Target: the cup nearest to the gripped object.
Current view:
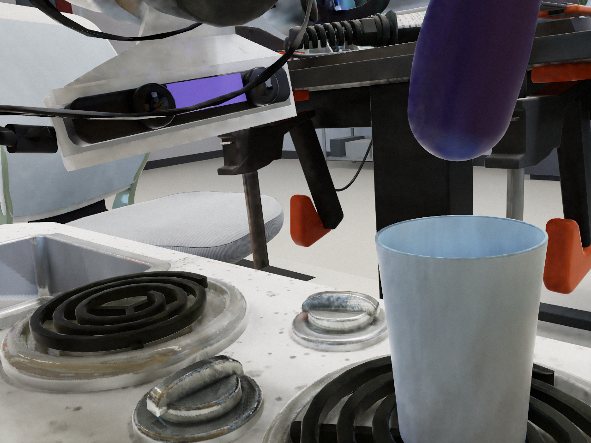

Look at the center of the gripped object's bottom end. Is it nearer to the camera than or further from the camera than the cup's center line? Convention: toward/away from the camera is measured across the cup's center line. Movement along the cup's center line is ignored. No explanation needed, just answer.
further
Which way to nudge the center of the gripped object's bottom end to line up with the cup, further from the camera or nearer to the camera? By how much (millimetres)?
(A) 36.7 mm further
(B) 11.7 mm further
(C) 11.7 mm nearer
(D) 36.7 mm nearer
C
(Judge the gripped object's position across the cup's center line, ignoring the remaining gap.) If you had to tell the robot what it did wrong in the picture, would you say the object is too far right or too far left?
I'd say it's too far left.
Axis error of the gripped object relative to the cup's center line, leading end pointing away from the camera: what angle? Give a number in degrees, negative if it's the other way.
+13
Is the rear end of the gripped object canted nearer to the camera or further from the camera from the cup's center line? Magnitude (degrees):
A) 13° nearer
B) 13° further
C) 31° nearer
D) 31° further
A
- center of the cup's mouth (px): (457, 233)
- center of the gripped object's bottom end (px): (448, 157)
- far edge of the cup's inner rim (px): (456, 215)
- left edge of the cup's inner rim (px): (378, 234)
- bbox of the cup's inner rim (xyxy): [378, 215, 544, 257]
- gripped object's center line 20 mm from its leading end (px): (465, 93)
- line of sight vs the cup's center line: 75°
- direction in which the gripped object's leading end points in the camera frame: [-0.10, 0.87, 0.48]
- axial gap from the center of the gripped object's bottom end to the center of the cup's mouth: 21.0 mm
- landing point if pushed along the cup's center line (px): (449, 224)
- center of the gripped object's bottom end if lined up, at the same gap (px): (456, 162)
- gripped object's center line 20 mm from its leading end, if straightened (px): (447, 90)
